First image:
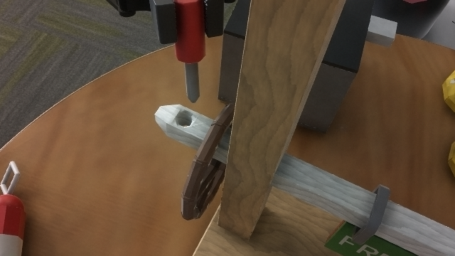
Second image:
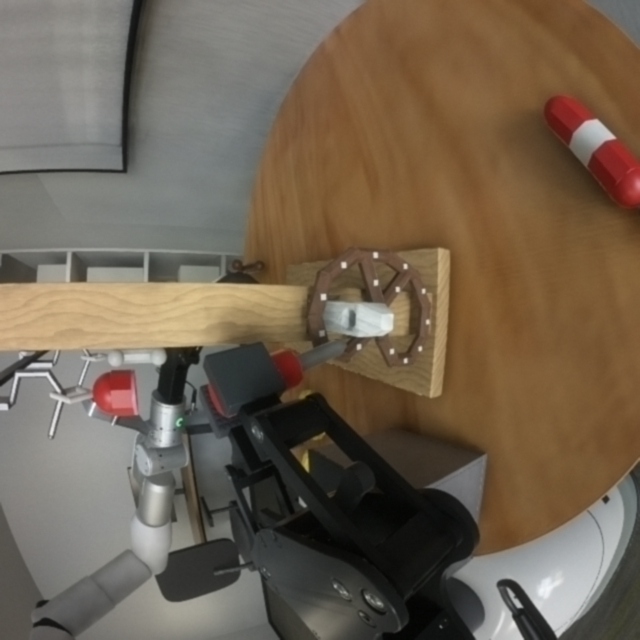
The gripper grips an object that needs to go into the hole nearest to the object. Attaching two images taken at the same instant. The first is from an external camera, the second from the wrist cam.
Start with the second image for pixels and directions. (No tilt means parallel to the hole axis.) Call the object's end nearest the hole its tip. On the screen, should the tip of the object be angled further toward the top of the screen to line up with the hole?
No
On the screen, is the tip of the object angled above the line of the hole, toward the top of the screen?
Yes
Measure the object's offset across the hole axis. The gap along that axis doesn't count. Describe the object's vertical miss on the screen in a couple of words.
Too far down
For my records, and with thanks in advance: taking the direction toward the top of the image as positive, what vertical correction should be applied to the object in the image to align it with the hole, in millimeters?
+10.1 mm
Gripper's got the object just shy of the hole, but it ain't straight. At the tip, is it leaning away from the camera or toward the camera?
Away
